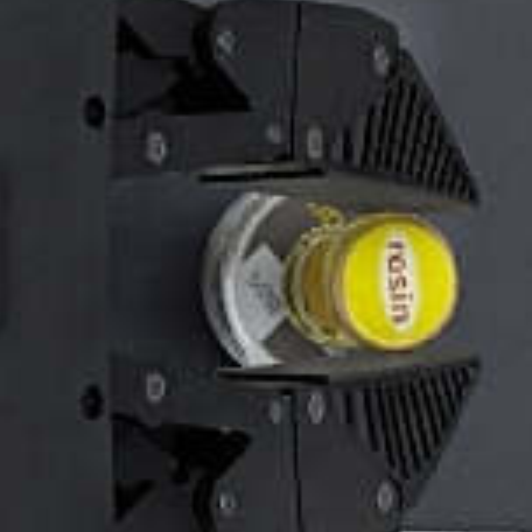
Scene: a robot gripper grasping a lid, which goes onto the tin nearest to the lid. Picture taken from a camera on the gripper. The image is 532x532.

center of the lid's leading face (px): (385, 282)
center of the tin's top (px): (352, 285)
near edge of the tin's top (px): (299, 284)
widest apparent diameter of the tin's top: 114 px
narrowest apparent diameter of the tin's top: 103 px
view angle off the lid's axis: 20 degrees
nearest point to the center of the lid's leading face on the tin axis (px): (386, 285)
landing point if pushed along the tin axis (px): (351, 282)
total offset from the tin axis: 1 mm
